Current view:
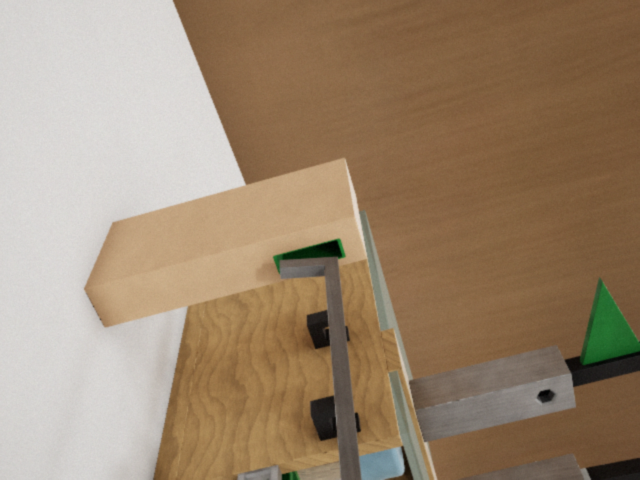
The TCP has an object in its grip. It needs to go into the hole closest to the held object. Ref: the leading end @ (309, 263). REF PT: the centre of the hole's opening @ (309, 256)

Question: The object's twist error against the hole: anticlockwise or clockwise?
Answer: The twist error is clockwise.
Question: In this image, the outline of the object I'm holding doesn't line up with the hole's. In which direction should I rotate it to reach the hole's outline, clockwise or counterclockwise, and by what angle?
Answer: Counterclockwise, 13°.
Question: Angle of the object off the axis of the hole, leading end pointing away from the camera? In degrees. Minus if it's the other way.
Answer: -3
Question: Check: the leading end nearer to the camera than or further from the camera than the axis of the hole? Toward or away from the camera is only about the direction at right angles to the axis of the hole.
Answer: Nearer
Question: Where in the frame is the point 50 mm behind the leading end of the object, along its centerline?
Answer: (313, 359)
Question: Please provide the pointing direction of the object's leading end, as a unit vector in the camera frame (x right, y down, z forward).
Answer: [-0.04, -0.54, 0.84]
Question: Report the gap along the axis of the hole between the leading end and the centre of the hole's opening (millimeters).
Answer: 8 mm
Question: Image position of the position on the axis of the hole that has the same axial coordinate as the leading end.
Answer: (309, 268)
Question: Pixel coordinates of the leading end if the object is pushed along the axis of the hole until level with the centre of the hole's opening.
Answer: (308, 251)
